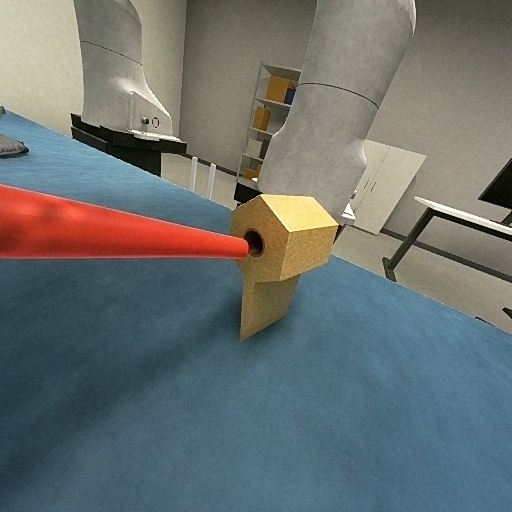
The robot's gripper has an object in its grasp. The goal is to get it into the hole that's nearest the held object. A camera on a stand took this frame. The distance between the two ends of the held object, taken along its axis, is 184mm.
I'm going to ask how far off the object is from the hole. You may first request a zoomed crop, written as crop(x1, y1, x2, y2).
crop(120, 170, 290, 340)
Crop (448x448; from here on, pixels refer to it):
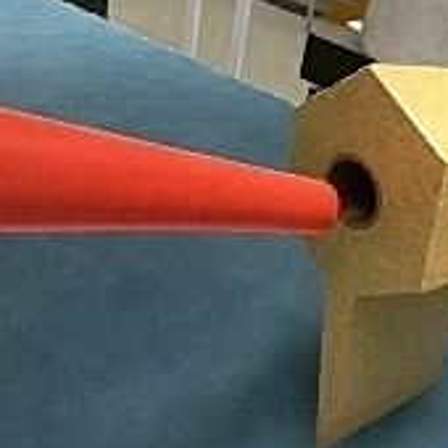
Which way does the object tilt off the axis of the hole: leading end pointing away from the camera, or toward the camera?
away
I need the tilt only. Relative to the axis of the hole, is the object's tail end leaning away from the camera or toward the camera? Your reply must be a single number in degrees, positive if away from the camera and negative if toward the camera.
-10
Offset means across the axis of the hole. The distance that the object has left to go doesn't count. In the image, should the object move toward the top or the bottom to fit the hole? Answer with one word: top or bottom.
top
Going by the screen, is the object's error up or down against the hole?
The error is down on the screen.
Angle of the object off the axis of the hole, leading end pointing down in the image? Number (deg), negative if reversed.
12
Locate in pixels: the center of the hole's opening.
[351, 191]
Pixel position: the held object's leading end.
[319, 207]
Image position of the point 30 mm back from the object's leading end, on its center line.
[129, 183]
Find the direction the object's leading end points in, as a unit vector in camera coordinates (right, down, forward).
[0.62, 0.06, 0.78]
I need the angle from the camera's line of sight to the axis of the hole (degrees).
48°
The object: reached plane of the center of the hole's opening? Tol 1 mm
no
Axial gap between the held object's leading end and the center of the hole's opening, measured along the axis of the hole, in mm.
6 mm
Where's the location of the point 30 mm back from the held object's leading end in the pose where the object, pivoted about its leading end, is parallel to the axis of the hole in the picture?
[114, 246]
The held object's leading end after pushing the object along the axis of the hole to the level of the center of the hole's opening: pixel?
[348, 202]
